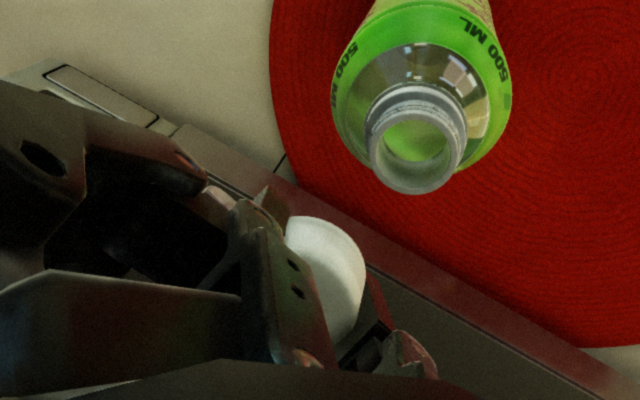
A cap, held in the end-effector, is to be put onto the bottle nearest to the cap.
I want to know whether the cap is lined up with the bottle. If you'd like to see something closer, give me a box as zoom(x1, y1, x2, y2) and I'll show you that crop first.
zoom(120, 40, 480, 400)
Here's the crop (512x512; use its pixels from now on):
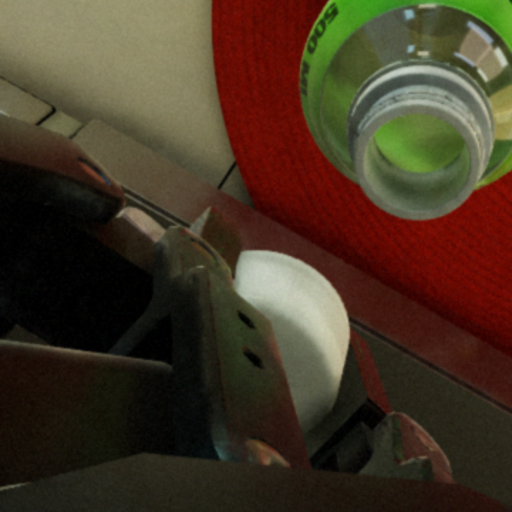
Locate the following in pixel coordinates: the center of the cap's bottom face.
[266, 323]
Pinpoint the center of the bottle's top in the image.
[416, 164]
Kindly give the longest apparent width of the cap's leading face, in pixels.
169
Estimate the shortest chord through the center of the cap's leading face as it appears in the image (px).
142
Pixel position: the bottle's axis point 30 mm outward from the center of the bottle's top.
[407, 229]
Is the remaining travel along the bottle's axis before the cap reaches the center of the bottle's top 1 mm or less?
No
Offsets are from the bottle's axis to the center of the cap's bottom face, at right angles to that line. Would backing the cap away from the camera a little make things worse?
Yes
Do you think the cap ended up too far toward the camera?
No
